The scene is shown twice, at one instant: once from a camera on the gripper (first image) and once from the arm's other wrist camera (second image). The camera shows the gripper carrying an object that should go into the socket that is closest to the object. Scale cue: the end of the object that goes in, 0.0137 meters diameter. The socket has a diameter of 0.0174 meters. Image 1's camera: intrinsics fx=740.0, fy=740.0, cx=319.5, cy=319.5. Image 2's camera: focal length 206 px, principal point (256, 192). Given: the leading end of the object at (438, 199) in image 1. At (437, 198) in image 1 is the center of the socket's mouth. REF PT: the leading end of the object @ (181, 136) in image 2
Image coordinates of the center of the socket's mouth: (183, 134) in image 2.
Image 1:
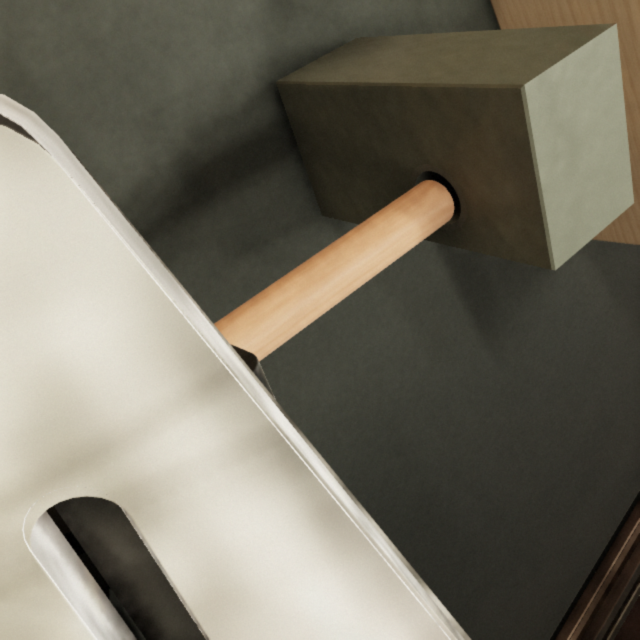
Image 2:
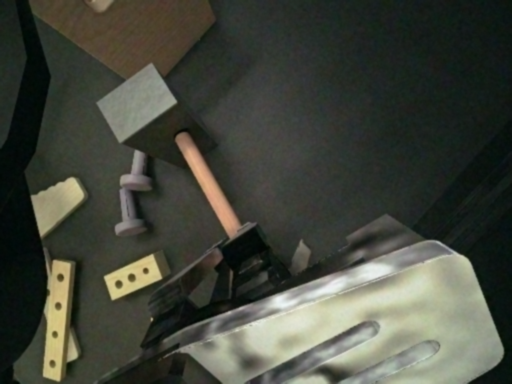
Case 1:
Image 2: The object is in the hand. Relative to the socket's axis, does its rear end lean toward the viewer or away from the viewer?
toward
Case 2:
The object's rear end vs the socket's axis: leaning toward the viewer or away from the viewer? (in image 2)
toward
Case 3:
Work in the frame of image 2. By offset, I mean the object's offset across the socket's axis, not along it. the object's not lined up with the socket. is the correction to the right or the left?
to the right
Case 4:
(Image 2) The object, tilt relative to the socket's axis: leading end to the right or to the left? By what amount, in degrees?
right, 2.4°
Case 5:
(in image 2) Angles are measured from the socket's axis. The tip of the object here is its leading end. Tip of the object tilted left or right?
Right
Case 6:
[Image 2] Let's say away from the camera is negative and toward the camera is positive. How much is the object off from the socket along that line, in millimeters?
+2.1 mm
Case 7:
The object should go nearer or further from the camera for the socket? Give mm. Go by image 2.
Further, 2.1 mm.
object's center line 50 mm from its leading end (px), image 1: (314, 287)
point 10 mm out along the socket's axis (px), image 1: (414, 214)
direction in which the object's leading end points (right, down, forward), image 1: [0.71, -0.53, 0.47]
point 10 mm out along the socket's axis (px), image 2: (188, 143)
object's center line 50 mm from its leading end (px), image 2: (208, 183)
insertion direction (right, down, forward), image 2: [-0.55, -0.83, 0.13]
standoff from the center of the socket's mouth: 2.0 mm
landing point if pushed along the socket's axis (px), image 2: (180, 134)
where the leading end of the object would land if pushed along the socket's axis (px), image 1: (442, 196)
